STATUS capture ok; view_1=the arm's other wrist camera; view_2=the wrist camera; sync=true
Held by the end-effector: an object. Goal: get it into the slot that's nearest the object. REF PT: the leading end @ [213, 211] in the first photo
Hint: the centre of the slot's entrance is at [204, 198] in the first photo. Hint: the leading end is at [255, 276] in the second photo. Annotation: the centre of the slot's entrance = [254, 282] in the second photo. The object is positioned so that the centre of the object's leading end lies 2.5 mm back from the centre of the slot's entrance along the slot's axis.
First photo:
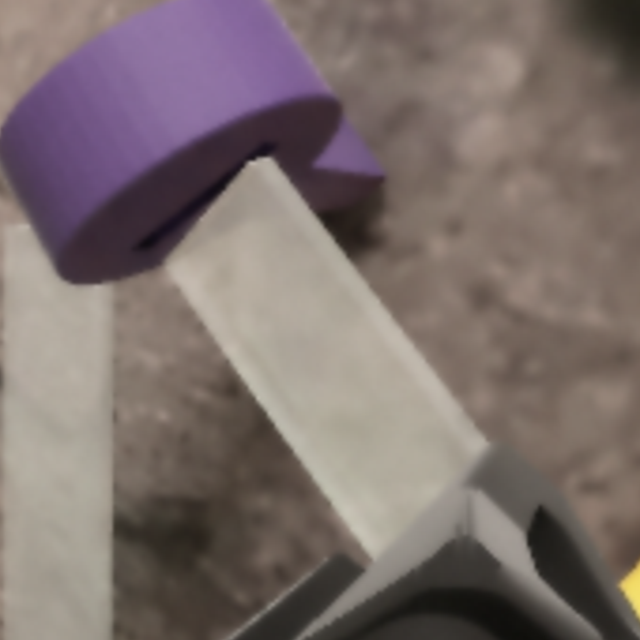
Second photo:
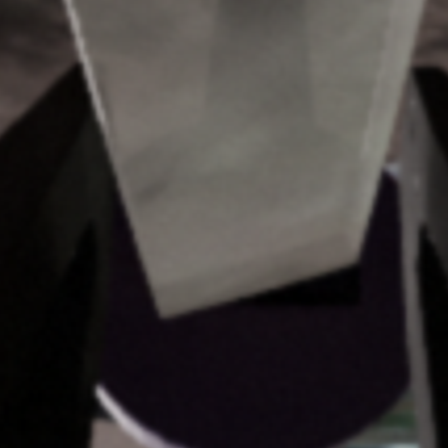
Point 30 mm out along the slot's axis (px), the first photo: [306, 357]
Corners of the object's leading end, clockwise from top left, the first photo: [249, 159], [270, 153], [181, 256], [160, 263]
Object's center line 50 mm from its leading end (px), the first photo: [403, 470]
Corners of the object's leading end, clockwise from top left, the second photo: [151, 287], [346, 232], [358, 263], [161, 319]
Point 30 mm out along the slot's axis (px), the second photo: [269, 221]
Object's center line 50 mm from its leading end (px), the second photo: [254, 152]
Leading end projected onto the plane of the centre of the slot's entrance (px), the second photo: [254, 281]
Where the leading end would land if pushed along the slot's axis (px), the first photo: [205, 198]
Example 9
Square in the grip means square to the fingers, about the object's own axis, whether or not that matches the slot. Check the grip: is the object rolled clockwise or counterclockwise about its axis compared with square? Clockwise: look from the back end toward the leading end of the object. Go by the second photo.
Counterclockwise
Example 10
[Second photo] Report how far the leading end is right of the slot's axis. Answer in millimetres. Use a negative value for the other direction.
0
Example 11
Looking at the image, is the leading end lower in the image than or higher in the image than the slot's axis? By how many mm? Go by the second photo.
0 mm
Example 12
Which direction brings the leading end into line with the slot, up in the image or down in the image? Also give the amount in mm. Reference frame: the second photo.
0 mm
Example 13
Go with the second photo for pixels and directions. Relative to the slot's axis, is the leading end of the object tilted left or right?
Right
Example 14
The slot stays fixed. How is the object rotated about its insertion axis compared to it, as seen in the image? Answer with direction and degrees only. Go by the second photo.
counterclockwise 18 degrees
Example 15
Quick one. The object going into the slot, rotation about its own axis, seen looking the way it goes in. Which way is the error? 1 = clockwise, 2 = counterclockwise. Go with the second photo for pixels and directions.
2
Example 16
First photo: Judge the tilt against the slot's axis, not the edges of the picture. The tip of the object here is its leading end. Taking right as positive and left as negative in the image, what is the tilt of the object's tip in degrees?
-3°
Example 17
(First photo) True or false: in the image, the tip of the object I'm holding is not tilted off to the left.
False
